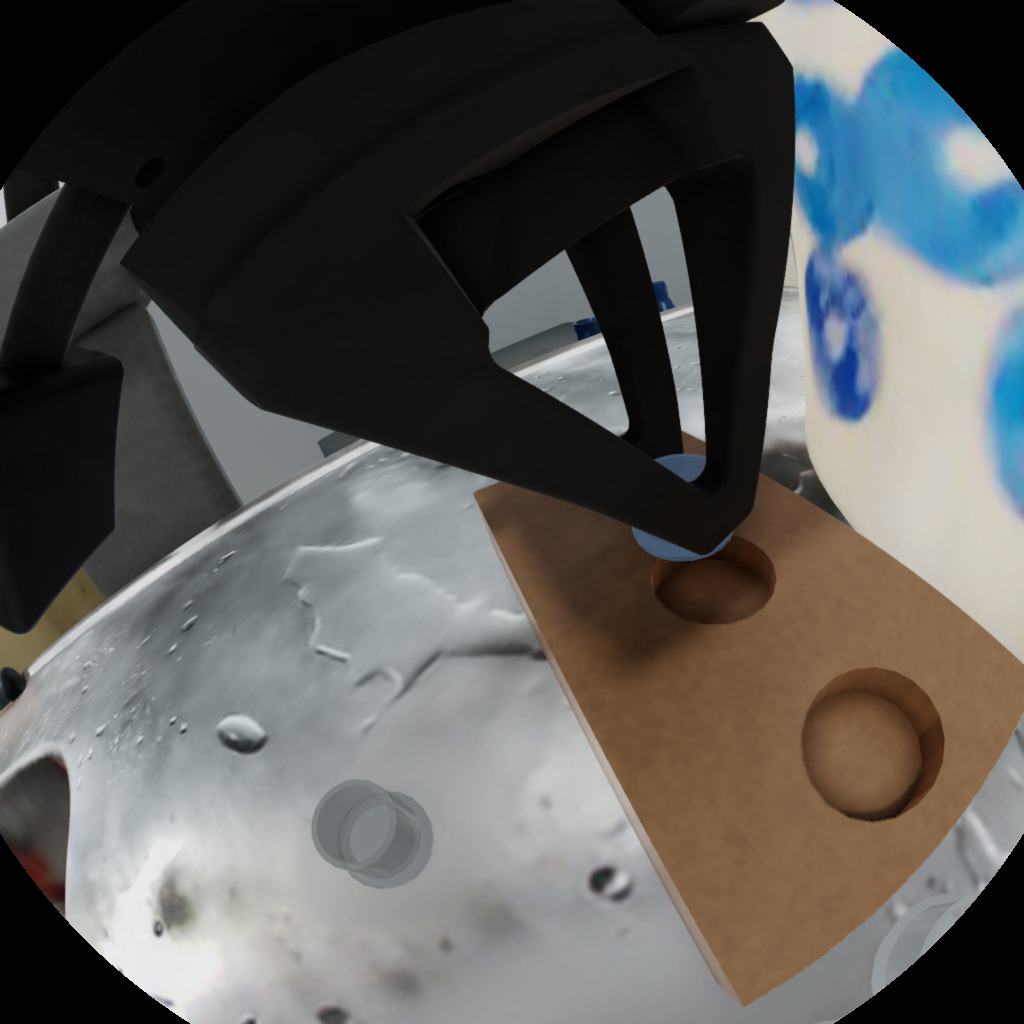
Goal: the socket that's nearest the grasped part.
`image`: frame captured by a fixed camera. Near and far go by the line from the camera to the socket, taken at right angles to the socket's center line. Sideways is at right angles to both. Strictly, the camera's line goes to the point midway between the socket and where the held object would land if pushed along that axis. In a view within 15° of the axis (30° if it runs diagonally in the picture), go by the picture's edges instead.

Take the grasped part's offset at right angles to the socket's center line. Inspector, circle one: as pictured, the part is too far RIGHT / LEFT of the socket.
Left
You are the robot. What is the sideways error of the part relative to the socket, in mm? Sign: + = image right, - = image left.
-6.4 mm
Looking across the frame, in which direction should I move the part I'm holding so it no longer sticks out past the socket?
To the right.
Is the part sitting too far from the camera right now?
Yes
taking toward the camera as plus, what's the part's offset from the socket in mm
-13.5 mm
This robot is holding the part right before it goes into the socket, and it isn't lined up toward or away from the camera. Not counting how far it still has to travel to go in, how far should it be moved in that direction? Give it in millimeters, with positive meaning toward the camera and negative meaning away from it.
+13.5 mm
